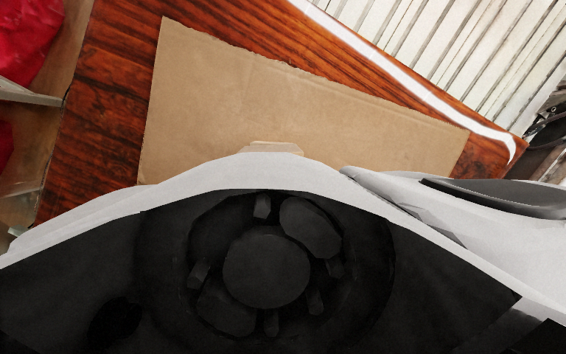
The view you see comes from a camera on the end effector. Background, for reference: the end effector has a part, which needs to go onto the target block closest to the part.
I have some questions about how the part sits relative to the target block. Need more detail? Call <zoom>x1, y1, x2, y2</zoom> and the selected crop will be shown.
<zoom>210, 110, 310, 210</zoom>
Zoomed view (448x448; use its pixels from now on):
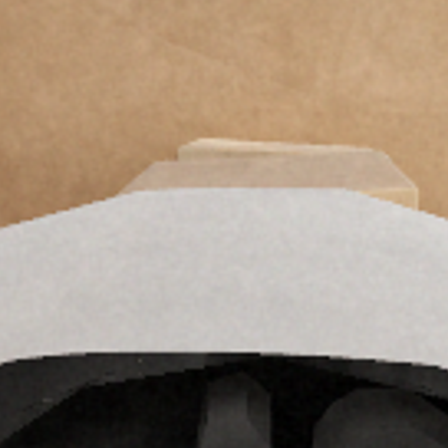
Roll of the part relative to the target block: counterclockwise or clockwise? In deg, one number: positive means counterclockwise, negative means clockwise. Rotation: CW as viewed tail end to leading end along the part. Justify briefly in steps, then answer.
Across its leading end, its midline runs from x=165, y=277 to x=384, y=265
Matched to the target block, that would run from x=165, y=266 to x=383, y=275
So it's rolled about 6° counterclockwise
So: +6
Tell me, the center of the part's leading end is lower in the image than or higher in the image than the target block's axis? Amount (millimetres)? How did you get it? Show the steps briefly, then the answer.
Leading end at x=275, y=271, target block at x=279, y=260
Gap along the axis ≈ 10.3 mm
Pushed straight on, it lands at x=276, y=264
Its miss has a component of 3.8 px toward the bottom of the picture
Scale that way ≈ 3.55 px/mm
Offset = 3.8 / 3.55 = 1.1 mm
So: 1.1 mm lower
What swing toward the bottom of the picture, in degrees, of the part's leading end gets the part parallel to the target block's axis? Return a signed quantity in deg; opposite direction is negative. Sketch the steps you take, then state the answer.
Leading end at x=275, y=271
10 mm back along its center line: x=275, y=281
If it were straight, that would be at x=275, y=278
The difference has a component of 2.8 px toward the bottom of the picture
At about 3.88 px/mm, that's 2.8 / 3.88 = 0.7 mm
Its tail end leans asin(0.7 / 10) = 4° that way, so its leading end points toward the top of the picture
So: +4
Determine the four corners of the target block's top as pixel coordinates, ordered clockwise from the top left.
x=173, y=145, x=393, y=157, x=378, y=366, x=171, y=358
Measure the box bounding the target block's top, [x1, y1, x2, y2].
[171, 145, 393, 366]
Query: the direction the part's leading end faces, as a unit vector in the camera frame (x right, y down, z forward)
[-0.05, -0.30, 0.95]
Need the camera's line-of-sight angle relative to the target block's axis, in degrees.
10
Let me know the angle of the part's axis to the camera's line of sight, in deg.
15
